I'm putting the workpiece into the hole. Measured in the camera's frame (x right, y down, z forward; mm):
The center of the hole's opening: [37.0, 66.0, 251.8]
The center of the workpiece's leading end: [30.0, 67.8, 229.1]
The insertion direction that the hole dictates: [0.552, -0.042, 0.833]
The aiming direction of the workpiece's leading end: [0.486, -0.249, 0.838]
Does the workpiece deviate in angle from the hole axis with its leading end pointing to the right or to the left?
left

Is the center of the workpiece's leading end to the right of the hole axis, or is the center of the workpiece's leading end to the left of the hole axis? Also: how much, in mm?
right, 7 mm

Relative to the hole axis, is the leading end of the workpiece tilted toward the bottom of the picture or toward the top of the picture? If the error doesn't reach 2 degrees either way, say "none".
up

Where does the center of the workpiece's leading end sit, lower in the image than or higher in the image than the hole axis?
lower
